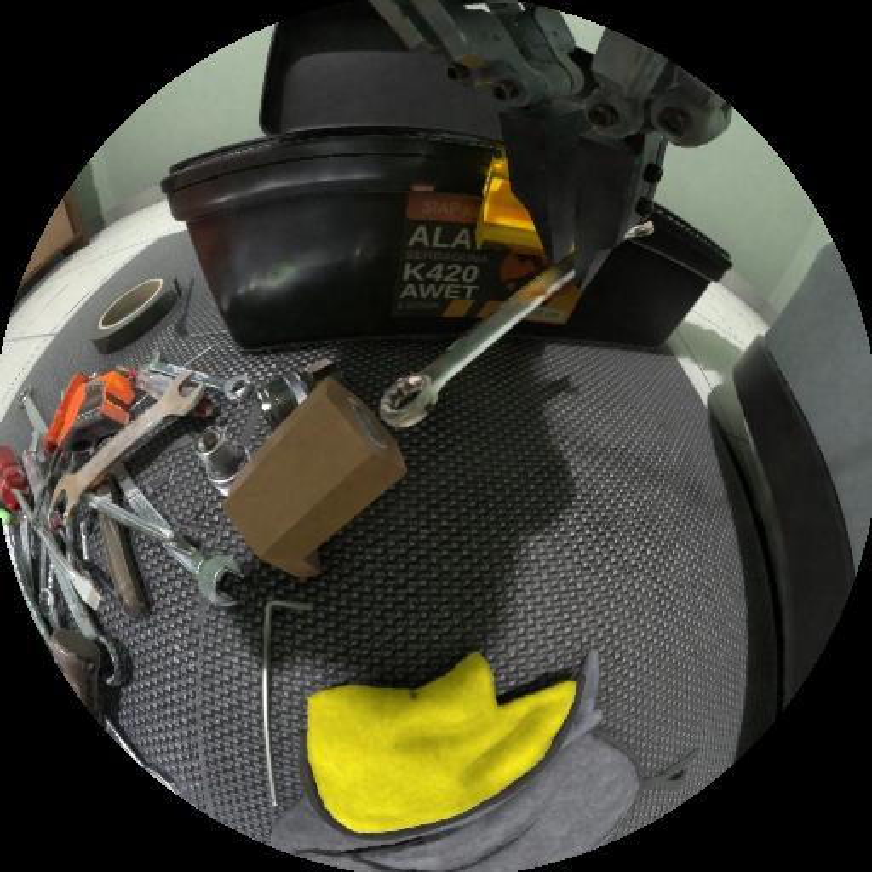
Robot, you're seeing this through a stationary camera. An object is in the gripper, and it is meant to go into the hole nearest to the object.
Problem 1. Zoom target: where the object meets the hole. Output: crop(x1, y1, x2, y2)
crop(310, 310, 540, 540)
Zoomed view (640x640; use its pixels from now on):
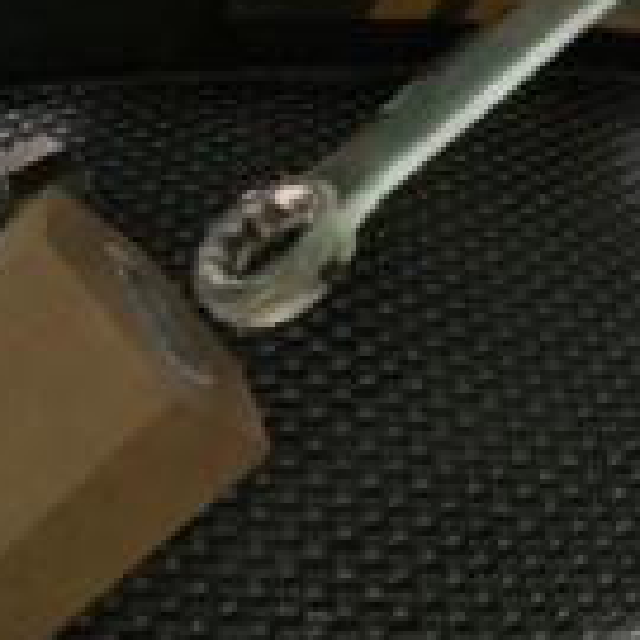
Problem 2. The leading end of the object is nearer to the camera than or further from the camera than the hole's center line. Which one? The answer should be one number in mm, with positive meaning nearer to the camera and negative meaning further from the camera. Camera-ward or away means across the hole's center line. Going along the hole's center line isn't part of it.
1.2
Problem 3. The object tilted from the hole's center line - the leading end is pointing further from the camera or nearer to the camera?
Nearer
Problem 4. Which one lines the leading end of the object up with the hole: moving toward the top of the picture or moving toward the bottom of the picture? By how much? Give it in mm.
Up, 2.7 mm
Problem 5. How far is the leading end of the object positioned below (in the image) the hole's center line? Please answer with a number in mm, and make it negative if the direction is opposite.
2.7
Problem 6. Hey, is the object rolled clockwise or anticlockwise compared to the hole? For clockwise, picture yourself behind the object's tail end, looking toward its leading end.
Clockwise
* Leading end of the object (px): (207, 306)
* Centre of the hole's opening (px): (157, 312)
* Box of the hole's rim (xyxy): [111, 249, 208, 379]
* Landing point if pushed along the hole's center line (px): (174, 335)
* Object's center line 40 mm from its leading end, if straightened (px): (533, 31)
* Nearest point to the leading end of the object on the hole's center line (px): (189, 283)
